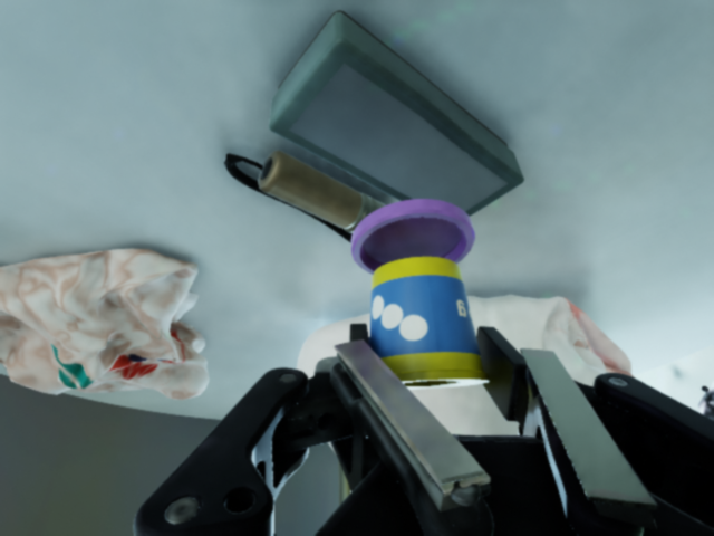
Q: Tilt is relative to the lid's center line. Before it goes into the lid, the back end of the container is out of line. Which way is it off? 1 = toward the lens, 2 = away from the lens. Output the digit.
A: 2

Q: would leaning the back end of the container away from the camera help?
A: no

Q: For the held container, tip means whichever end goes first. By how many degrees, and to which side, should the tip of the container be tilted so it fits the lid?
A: 2° to the left

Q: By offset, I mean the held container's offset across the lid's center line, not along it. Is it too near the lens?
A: No

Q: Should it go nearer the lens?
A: Yes
